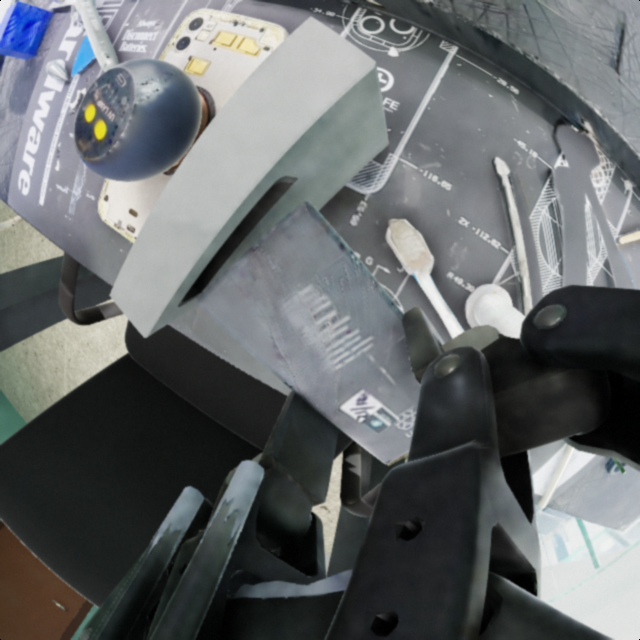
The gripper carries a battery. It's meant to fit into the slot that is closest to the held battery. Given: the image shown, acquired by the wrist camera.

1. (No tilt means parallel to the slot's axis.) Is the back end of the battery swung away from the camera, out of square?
Yes
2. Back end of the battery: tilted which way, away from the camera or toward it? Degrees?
Away from the camera, 12°
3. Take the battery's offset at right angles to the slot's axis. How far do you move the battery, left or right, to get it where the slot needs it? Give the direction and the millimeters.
2.4 mm left
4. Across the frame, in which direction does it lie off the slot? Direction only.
right
